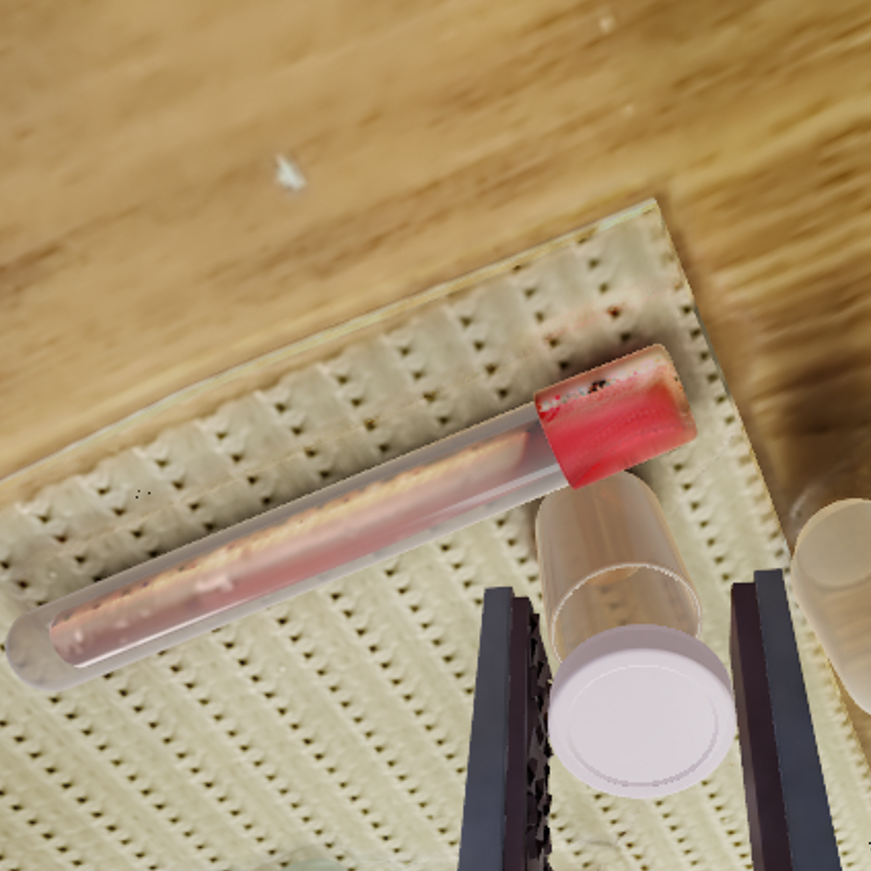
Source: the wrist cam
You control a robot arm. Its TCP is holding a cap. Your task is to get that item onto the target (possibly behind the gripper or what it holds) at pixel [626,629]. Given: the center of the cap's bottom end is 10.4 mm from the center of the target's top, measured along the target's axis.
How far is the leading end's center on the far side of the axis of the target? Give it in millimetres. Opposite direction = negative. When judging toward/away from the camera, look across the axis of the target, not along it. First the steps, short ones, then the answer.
Leading end at (641, 700), target at (626, 629)
Gap along the axis ≈ 10.4 mm
Pushed straight on, it lands at (628, 654)
Its miss has a component of 24.2 px to the far side
Scale that way ≈ 5.96 px/mm
Offset = 24.2 / 5.96 = 4.1 mm
Answer: 4.1
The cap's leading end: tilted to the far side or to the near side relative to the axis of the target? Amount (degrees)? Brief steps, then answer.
Leading end at (641, 700)
10 mm back along its center line: (641, 751)
If it were straight, that would be at (655, 752)
The difference has a component of 4.1 px to the near side
At about 6.3 px/mm, that's 4.1 / 6.3 = 0.7 mm
Its tail end leans asin(0.7 / 10) = 4° that way, so its leading end points to the far side
Answer: 4° to the far side
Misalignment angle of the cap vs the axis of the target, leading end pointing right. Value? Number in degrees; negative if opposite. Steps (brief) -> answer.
Leading end at (641, 700)
10 mm back along its center line: (641, 751)
If it were straight, that would be at (655, 752)
The difference has a component of 12.8 px left
At about 8.38 px/mm, that's 12.8 / 8.38 = 1.5 mm
Its tail end leans asin(1.5 / 10) = 9° that way, so its leading end points right
Answer: 9
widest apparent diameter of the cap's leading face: 183 px
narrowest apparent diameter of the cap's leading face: 148 px
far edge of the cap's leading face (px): (659, 770)
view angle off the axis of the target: 35°
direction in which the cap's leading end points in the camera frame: [0.00, -0.48, 0.88]
